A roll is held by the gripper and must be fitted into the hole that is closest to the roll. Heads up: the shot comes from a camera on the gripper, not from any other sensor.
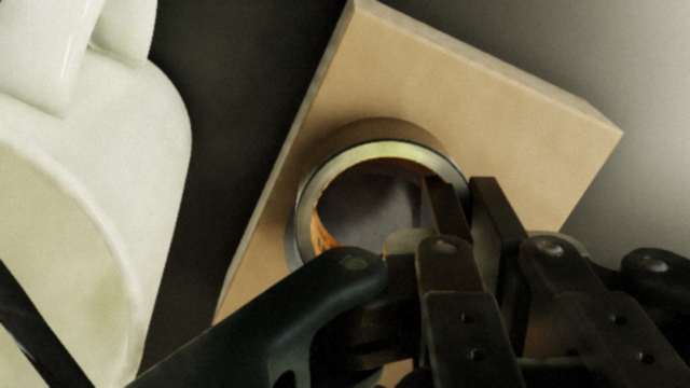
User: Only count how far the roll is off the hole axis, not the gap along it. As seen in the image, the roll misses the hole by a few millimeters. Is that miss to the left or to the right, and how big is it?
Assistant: To the right, 3.5 mm

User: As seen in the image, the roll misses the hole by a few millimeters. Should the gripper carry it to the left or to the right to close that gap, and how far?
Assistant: To the left, 3.5 mm

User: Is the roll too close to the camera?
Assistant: Yes.

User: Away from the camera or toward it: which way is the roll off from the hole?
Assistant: toward

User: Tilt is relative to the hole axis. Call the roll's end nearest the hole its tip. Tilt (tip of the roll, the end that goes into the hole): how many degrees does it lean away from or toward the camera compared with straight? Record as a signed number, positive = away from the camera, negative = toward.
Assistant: 5°

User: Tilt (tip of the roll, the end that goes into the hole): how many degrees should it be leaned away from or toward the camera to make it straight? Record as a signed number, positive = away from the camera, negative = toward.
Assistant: -5°

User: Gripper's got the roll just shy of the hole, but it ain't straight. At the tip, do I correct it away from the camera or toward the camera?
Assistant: Toward
